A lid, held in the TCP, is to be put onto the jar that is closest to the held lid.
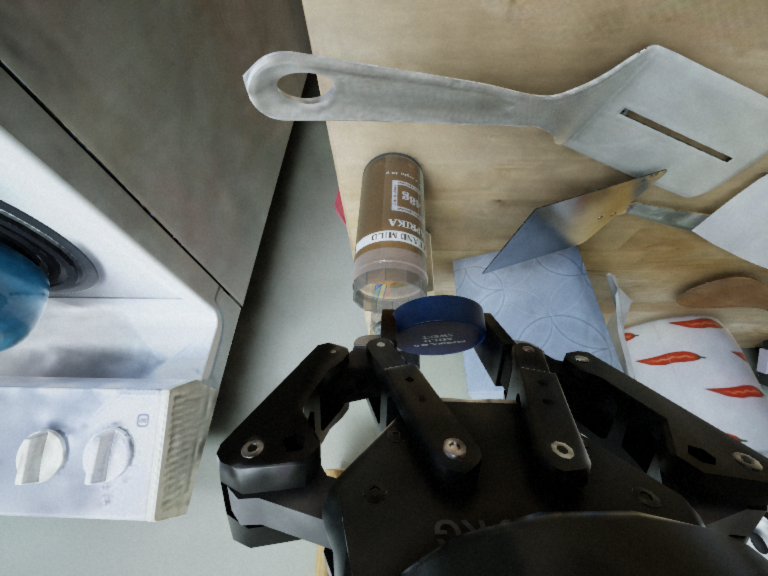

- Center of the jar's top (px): (389, 299)
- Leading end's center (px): (436, 317)
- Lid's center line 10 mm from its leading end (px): (438, 334)
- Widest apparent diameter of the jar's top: 74 px
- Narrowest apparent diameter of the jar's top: 34 px
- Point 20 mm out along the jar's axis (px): (388, 332)
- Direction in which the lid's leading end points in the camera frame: [0.00, -0.85, 0.52]
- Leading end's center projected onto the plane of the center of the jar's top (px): (434, 296)
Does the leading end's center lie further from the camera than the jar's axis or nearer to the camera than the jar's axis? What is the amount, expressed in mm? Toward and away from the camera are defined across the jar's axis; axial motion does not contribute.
Nearer, 2.0 mm
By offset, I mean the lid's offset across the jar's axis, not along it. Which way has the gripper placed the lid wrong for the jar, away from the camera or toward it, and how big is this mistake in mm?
Toward the camera, 2.0 mm.
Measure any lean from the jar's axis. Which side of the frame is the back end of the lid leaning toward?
Right
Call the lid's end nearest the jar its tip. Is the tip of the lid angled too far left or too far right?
Too far left
